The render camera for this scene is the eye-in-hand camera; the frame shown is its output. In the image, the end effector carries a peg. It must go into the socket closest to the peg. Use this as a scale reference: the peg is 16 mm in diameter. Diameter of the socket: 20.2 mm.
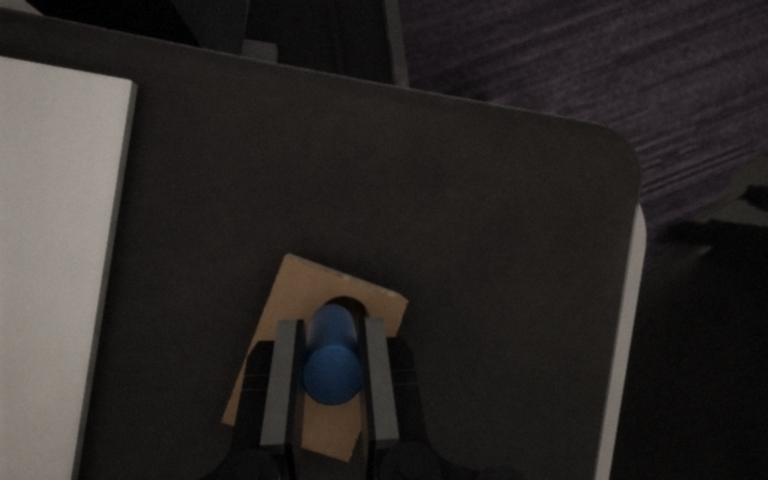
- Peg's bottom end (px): (331, 325)
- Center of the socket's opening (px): (343, 323)
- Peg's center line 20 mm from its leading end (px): (331, 342)
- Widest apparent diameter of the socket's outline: 56 px
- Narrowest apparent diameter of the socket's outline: 54 px

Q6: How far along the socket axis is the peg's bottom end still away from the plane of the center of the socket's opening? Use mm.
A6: Can't tell exactly from nearly end-on: probably 0 to 9 mm. A side view would settle it.
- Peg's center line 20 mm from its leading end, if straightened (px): (332, 337)
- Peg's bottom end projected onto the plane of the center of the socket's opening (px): (331, 324)

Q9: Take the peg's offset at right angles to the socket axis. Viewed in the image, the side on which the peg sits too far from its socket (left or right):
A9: Left

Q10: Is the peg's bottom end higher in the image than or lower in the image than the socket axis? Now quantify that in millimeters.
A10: Lower, 0.1 mm

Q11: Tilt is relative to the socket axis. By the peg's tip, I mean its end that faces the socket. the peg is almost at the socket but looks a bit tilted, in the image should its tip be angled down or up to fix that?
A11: its tip should be angled down.
